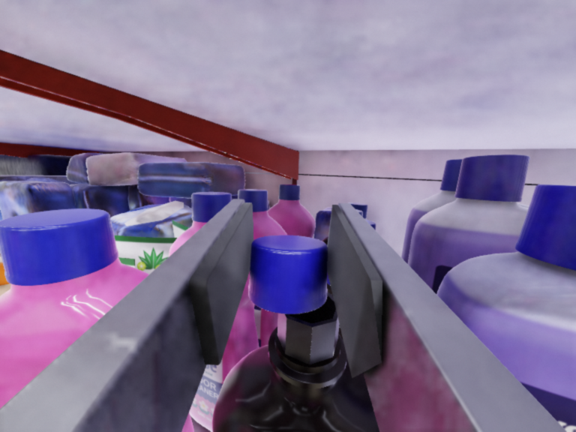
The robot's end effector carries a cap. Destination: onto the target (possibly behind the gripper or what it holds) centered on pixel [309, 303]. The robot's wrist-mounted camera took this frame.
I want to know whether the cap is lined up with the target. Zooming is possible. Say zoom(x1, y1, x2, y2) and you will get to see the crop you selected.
zoom(170, 190, 380, 400)
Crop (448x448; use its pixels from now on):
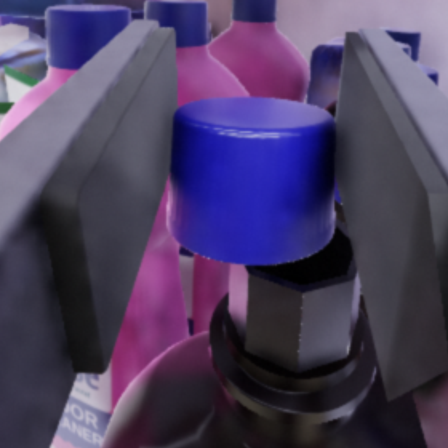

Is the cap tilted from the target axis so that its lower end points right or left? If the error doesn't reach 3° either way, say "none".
none

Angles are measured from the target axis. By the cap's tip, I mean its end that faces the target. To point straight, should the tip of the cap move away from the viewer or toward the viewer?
away

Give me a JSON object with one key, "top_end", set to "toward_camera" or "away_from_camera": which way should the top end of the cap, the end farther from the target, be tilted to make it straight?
{"top_end": "toward_camera"}

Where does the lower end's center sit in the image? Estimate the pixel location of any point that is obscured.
[250, 219]

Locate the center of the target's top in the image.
[297, 242]

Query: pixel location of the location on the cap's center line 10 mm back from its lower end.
[252, 162]

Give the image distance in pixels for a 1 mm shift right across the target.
5.8

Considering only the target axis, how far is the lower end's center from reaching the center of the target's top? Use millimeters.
4.2 mm

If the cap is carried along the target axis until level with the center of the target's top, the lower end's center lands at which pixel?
[249, 240]

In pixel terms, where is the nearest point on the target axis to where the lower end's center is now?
[299, 221]
